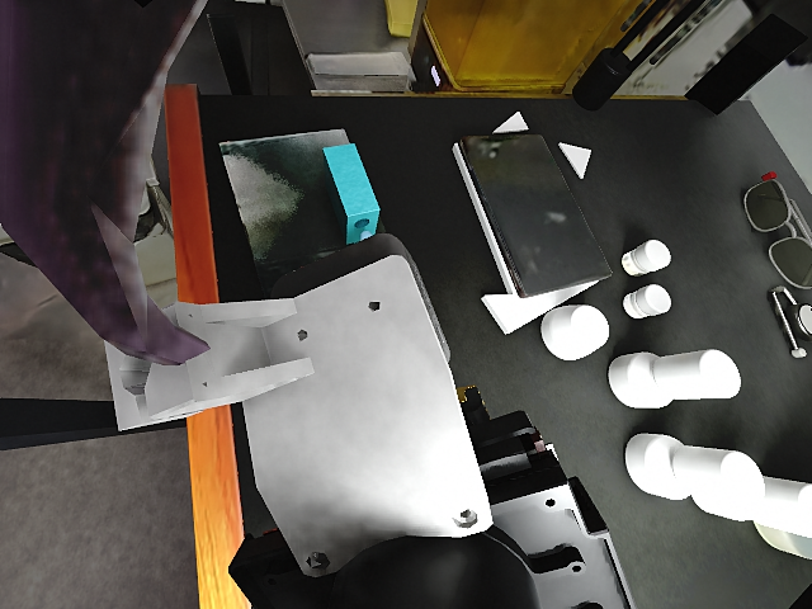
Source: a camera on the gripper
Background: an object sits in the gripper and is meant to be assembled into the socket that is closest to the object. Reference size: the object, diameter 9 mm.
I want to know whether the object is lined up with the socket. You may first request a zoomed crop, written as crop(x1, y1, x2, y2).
crop(280, 160, 410, 290)
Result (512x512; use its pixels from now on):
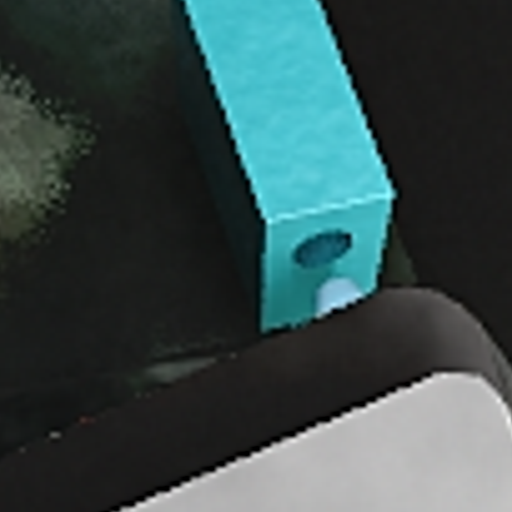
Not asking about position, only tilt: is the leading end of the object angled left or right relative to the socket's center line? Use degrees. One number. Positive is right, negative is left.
0
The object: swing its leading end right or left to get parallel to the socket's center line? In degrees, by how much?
0 degrees
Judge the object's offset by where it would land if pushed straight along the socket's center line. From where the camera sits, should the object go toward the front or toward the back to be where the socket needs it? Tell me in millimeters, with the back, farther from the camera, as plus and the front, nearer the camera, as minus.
+3.1 mm
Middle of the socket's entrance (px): (322, 249)
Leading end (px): (334, 289)
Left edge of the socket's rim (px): (292, 259)
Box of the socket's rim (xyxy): [291, 230, 353, 267]
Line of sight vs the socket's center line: 62 degrees
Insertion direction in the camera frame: [-0.35, -0.91, 0.21]
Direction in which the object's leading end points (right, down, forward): [-0.35, -0.92, 0.19]
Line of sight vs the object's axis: 65 degrees
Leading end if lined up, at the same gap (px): (340, 297)
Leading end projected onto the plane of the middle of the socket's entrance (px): (316, 241)
